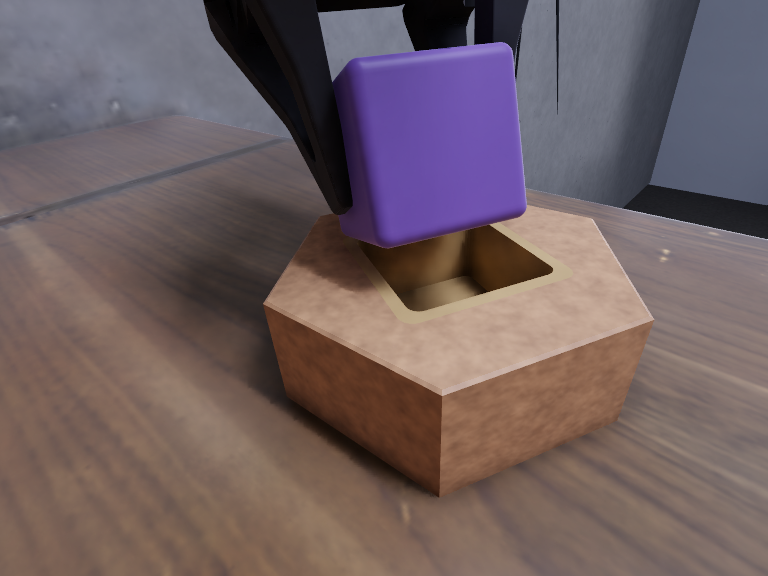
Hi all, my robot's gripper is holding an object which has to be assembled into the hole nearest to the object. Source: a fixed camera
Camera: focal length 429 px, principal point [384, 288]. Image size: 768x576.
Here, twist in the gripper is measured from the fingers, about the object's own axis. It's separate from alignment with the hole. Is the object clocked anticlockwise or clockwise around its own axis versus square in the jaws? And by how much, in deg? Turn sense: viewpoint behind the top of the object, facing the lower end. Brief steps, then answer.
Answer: Across its lower end, its midline runs from [359, 243] to [487, 214]
Square in the fingers, that would run from [359, 243] to [488, 214]
So it's rolled about 1° anticlockwise
Answer: Anticlockwise, 1°

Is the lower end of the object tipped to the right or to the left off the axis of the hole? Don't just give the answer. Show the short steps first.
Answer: Lower end at [426, 228]
30 mm back along its center line: [409, 118]
If it were straight, that would be at [426, 118]
The difference has a component of 18.3 px to the left
At about 3.86 px/mm, that's 18.3 / 3.86 = 4.7 mm
Its top leans asin(4.7 / 30) = 9° that way, so its lower end points to the right
Answer: Right

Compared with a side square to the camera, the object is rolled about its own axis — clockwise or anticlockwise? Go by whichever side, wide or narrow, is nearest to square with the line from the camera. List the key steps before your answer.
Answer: Across its lower end, its midline runs from [359, 243] to [487, 214]
Square to the camera, that would run from [357, 239] to [497, 216]
So it's rolled about 23° anticlockwise
Answer: Anticlockwise

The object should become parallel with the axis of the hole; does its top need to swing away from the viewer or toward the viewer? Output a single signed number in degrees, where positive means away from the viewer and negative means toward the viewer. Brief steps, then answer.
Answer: If it were straight, the object would be seen about 64° from end-on
It's seen about 82° from end-on
Its top leans 82 - 64 = 18° away from the viewer, so its lower end points toward the viewer
Answer: -18

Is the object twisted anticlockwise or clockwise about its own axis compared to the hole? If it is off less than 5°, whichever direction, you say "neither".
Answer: neither
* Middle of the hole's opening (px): [447, 254]
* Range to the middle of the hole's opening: 12.8 cm
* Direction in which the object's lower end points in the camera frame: [0.18, 0.95, 0.26]
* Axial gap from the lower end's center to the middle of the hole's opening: 8.1 mm
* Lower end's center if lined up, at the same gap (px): [448, 229]
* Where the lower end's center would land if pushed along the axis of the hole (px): [426, 252]
